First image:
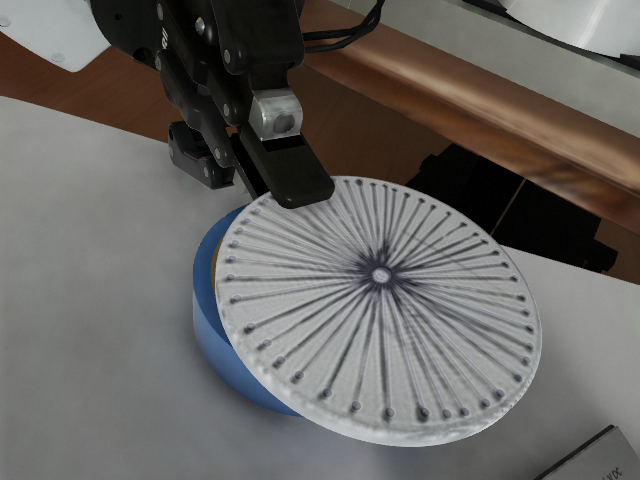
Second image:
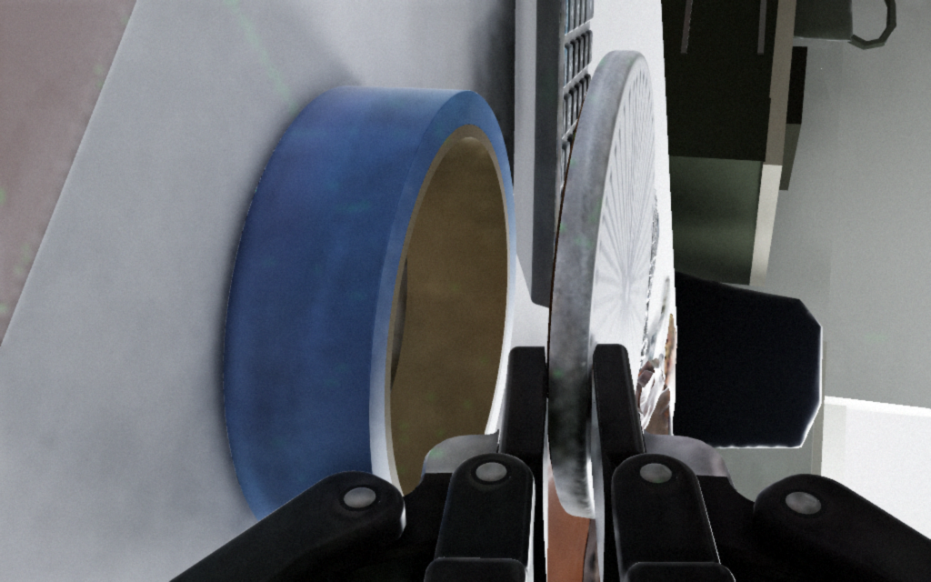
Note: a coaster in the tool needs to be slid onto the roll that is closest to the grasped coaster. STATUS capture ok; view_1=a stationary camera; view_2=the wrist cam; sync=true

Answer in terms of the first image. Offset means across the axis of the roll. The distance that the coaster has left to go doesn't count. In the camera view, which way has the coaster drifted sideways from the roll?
To the right

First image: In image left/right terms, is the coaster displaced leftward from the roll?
No

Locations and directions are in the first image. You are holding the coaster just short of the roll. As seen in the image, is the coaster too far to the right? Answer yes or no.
Yes

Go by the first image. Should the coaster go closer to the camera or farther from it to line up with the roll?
Farther

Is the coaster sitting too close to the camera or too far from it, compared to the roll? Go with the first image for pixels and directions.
Too close
